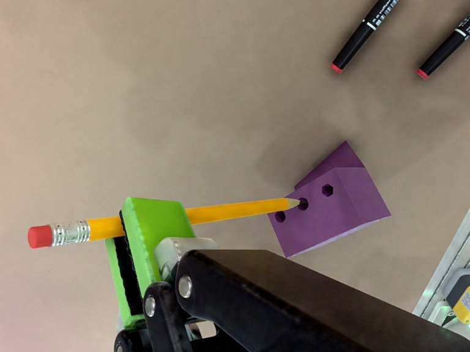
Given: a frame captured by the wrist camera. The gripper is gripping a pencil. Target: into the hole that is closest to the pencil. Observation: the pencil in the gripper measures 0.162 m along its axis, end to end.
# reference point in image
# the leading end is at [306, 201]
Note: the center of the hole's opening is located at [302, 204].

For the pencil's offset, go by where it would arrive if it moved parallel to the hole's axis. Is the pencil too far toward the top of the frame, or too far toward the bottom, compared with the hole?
Too far toward the top
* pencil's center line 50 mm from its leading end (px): [259, 207]
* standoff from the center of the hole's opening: 2.7 mm
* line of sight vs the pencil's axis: 31 deg

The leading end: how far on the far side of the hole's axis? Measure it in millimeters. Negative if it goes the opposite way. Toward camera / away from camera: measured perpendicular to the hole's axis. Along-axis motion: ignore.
-5.0

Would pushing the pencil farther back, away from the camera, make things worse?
No
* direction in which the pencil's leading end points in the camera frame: [0.67, -0.02, 0.74]
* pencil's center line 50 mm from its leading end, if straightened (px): [258, 207]
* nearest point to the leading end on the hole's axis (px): [300, 204]
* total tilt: 0 deg
